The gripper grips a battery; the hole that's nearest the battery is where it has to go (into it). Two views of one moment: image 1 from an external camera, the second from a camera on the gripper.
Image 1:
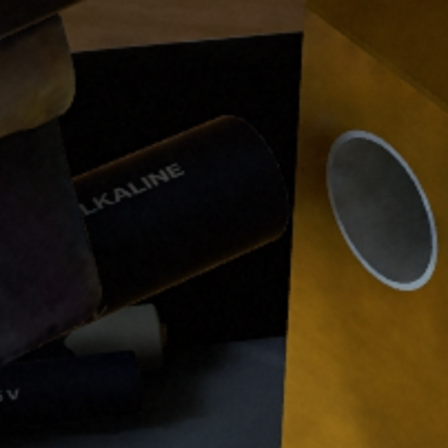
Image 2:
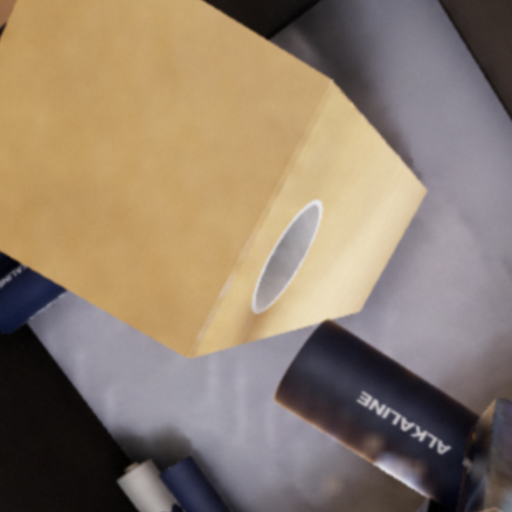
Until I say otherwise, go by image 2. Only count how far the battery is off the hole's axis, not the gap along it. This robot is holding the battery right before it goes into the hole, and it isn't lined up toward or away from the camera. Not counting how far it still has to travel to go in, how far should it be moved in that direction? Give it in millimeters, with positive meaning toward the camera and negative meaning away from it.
+0.9 mm
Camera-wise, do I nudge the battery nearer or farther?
nearer
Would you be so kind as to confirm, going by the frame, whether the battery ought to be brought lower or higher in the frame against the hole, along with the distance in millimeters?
Higher, 11.4 mm
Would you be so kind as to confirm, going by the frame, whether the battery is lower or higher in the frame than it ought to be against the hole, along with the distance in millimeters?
Lower, 11.4 mm
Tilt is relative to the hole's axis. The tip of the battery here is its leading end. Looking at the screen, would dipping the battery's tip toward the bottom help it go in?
Yes
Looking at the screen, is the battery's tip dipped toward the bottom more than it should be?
No
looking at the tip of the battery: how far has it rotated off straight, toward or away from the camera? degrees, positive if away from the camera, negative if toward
-2.2°
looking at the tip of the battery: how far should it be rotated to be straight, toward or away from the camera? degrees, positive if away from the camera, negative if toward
+2.2°
